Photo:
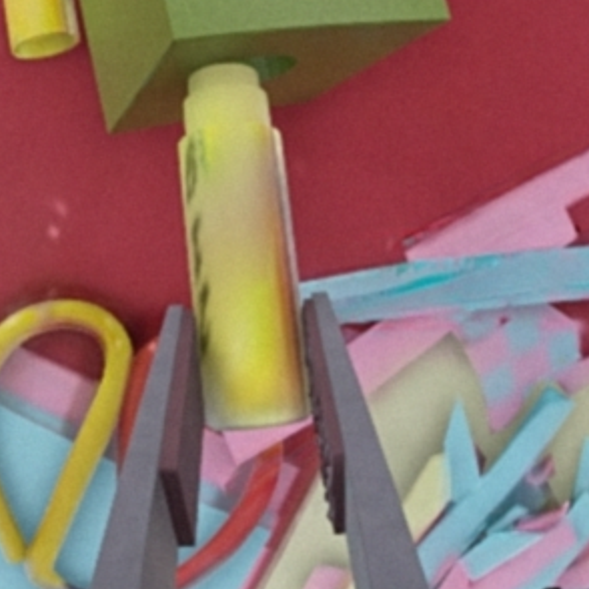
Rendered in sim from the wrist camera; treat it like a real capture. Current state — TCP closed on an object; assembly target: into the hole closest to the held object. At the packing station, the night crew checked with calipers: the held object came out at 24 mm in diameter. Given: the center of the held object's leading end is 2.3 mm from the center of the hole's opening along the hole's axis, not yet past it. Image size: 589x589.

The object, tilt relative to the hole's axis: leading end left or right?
right
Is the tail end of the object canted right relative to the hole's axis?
no
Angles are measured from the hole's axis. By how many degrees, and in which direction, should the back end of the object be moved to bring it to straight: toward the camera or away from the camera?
12.1°, away from the camera
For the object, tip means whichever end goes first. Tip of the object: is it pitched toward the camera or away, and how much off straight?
Away, 12.1°
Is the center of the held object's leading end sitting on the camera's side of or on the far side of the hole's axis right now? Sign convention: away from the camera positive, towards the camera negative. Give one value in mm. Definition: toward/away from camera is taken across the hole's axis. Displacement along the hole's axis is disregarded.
-8.7
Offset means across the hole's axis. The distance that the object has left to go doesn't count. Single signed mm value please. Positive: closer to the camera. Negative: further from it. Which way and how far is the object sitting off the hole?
8.7
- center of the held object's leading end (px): [223, 79]
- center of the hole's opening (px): [244, 73]
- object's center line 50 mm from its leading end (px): [244, 281]
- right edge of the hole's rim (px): [297, 61]
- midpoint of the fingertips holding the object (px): [251, 339]
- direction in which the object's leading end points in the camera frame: [-0.11, -0.99, 0.13]
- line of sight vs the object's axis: 64.2°
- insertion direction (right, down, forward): [-0.24, -0.97, -0.08]
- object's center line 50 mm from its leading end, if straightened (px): [271, 278]
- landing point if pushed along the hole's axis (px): [220, 71]
